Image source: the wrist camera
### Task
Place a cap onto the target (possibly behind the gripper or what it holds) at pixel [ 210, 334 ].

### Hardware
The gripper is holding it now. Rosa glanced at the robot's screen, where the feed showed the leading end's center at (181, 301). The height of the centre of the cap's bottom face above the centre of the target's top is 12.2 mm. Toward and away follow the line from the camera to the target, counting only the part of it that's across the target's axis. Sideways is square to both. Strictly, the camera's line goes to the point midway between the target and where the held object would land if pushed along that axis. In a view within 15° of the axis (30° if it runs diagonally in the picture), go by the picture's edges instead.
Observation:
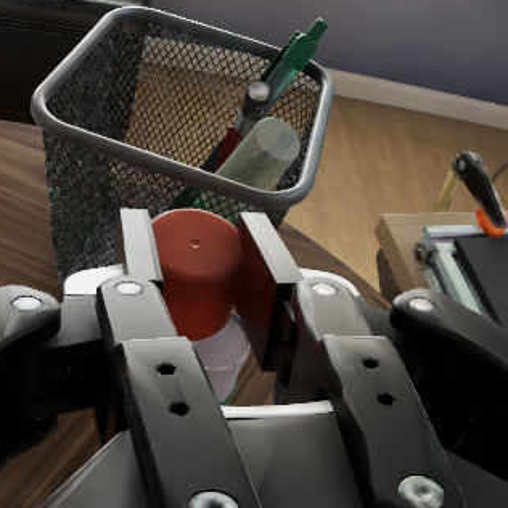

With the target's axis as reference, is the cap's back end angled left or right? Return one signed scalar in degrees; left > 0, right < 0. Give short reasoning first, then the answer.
Leading end at (181, 301)
20 mm back along its center line: (194, 247)
If it were straight, that would be at (199, 249)
The difference has a component of 5.8 px left
At about 4.21 px/mm, that's 5.8 / 4.21 = 1.4 mm
Its back end leans asin(1.4 / 20) = 4° that way, so its leading end points right
So: 4
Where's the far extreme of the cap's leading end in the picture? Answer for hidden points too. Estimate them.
(195, 267)
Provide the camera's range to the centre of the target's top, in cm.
19.3 cm
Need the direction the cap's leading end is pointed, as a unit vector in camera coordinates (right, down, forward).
[-0.07, 0.77, 0.64]
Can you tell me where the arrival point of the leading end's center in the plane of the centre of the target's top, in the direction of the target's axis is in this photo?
(172, 328)
